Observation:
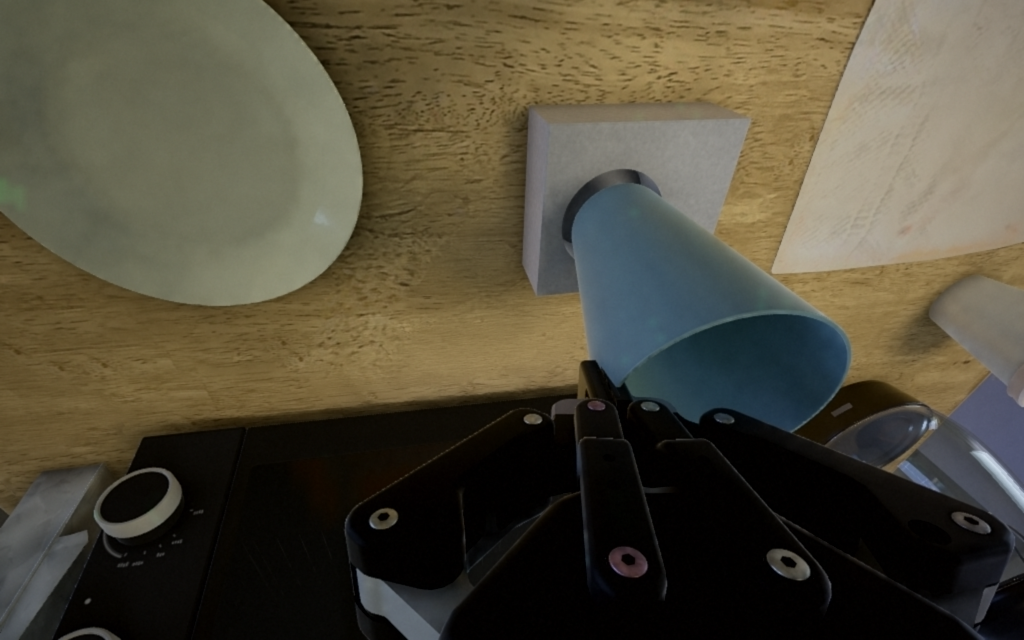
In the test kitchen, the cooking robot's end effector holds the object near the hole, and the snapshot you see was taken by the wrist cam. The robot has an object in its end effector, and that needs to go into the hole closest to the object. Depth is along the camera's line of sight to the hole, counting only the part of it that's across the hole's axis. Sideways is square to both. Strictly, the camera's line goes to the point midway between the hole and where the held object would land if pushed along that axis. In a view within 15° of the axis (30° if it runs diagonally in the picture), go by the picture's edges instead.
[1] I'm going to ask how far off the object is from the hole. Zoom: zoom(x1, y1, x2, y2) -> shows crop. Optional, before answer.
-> zoom(370, 50, 810, 490)
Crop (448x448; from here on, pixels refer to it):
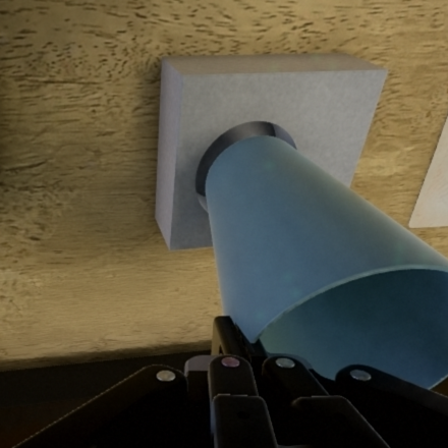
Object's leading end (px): x=251, y=179
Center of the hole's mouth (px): x=247, y=174
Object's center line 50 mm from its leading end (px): x=281, y=231
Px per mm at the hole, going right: 1.8
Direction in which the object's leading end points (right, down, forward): [-0.12, -0.66, 0.74]
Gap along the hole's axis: 6.0 mm
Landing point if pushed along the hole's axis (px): x=247, y=174
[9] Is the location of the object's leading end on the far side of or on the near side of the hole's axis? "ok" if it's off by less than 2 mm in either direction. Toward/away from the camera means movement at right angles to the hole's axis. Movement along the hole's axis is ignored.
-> ok
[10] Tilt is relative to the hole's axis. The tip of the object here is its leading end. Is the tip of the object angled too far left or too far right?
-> Too far right
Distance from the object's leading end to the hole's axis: 0.2 mm
